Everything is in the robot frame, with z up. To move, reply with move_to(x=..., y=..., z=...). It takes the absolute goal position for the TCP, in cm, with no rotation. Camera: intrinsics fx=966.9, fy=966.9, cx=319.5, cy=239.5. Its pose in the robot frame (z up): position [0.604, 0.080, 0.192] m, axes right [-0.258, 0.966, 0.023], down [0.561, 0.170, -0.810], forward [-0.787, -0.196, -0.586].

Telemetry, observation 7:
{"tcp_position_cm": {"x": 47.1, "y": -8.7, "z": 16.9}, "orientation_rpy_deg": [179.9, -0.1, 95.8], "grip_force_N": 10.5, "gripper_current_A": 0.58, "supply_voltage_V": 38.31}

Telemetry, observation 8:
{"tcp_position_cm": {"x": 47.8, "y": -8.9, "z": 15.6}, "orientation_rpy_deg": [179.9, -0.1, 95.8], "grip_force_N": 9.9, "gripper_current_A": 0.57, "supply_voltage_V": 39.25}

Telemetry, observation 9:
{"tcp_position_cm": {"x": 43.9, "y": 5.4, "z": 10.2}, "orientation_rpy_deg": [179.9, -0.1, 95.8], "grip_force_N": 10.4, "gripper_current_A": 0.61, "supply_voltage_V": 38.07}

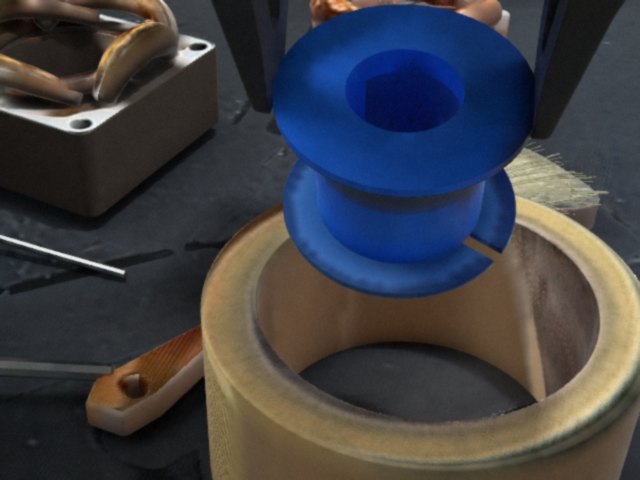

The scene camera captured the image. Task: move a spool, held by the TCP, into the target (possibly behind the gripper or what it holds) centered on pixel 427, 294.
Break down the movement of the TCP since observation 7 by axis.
{"x": -3.2, "y": 14.1, "z": -6.7}
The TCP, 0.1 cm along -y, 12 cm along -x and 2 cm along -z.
move_to(x=31.9, y=5.3, z=8.2)
